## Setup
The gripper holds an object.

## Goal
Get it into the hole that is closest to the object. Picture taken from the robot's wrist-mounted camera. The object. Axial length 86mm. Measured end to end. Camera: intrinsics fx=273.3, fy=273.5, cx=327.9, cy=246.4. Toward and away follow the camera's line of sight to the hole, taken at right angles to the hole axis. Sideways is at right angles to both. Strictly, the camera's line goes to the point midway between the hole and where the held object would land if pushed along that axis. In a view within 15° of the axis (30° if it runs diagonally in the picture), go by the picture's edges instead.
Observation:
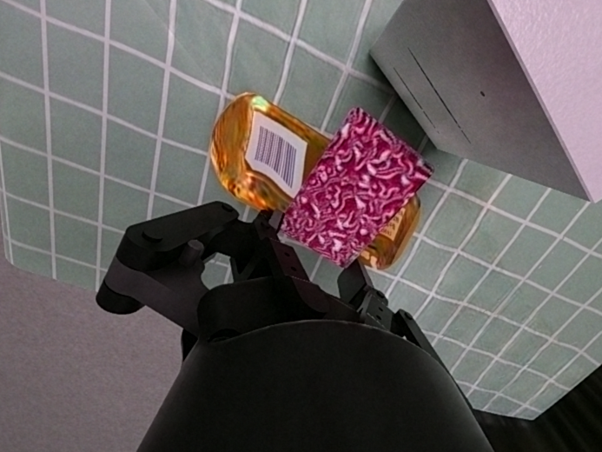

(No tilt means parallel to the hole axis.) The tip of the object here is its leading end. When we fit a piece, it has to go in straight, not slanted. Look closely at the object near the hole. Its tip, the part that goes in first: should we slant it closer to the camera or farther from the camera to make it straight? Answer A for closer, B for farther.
B

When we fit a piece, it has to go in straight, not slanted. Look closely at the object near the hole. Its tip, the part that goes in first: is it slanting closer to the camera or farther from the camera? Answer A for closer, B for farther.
A

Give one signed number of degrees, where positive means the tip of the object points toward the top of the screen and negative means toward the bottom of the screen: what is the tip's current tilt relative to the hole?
11

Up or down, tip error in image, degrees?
Up 11°

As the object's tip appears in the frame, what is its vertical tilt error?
Tip tilted up
